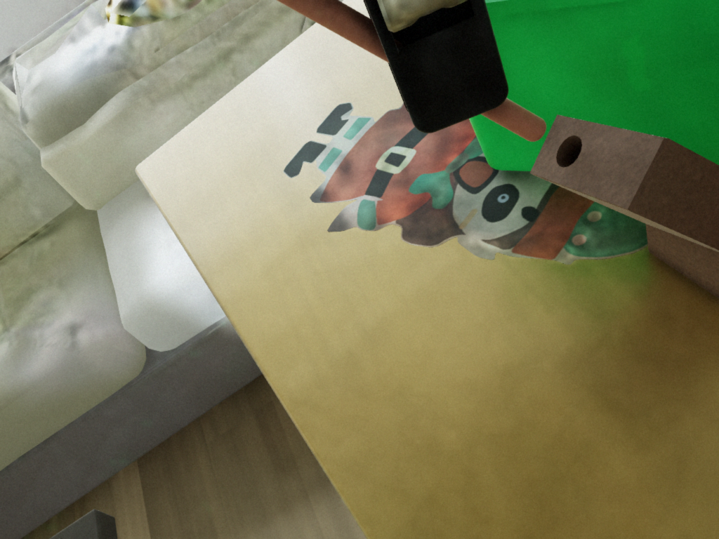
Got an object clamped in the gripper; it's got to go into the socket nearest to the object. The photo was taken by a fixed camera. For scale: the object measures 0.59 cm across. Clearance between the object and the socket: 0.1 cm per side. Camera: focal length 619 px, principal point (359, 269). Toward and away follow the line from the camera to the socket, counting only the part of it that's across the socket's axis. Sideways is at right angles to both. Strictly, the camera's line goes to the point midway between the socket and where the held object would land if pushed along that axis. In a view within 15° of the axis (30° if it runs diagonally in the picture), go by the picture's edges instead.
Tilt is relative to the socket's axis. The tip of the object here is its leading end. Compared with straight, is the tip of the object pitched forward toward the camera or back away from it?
The tip is pitched forward toward the camera.
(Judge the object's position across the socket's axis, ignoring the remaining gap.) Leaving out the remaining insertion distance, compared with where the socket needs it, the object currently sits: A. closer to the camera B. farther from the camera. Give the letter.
B
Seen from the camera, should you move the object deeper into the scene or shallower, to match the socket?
Shallower
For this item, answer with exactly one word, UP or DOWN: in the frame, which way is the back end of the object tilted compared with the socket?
UP
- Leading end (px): (541, 133)
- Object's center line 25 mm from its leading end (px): (456, 84)
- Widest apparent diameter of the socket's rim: 35 px
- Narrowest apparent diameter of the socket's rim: 21 px
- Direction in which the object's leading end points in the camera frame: [0.87, 0.36, 0.34]
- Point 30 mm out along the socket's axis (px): (468, 104)
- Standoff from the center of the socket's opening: 6 mm
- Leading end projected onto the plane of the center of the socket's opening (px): (559, 141)
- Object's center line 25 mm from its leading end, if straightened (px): (458, 93)
